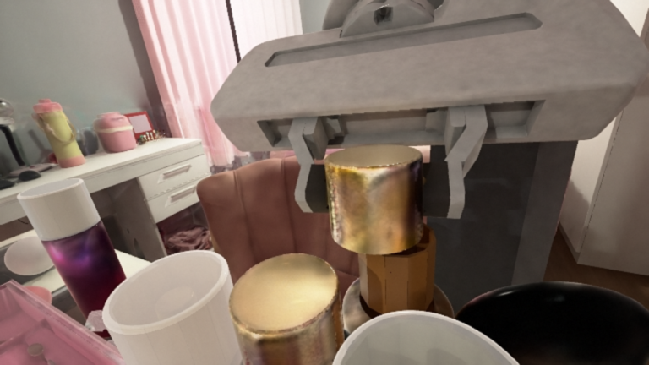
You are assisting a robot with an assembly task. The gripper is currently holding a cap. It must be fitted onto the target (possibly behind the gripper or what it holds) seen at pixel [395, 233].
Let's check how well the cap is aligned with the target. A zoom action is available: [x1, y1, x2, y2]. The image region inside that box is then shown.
[270, 120, 470, 320]
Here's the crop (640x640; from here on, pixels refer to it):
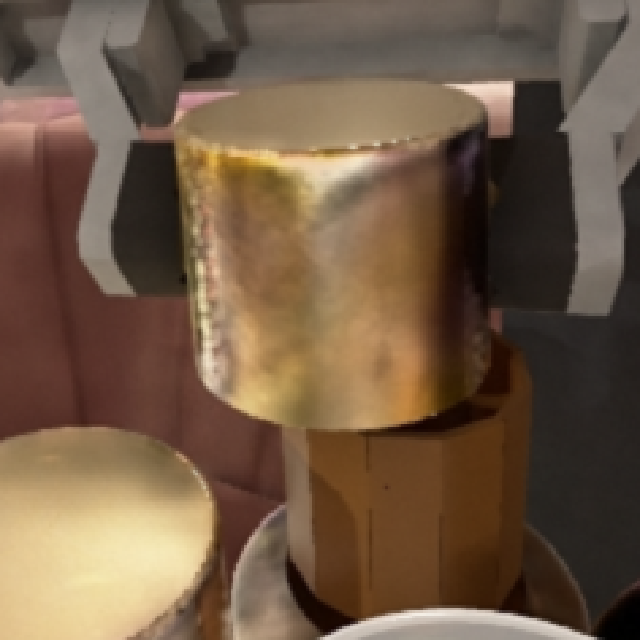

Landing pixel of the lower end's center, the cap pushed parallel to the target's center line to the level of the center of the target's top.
[338, 366]

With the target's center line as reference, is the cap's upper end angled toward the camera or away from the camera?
Away

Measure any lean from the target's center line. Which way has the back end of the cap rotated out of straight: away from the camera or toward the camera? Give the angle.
Away from the camera, 3°

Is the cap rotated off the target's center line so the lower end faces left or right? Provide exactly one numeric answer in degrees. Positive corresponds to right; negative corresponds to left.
1

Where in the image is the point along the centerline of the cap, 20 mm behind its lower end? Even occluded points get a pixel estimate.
[331, 216]

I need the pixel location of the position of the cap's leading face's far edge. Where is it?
[341, 289]

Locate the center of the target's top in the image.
[400, 363]

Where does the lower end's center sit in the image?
[338, 350]

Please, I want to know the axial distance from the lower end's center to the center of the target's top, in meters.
0.0027

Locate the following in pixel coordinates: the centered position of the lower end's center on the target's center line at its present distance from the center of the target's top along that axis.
[400, 346]

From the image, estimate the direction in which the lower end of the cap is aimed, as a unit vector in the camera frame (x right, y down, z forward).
[0.10, 0.94, 0.32]

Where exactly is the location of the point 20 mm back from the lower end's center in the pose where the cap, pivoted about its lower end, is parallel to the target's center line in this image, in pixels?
[334, 219]

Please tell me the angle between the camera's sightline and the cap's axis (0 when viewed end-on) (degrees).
61
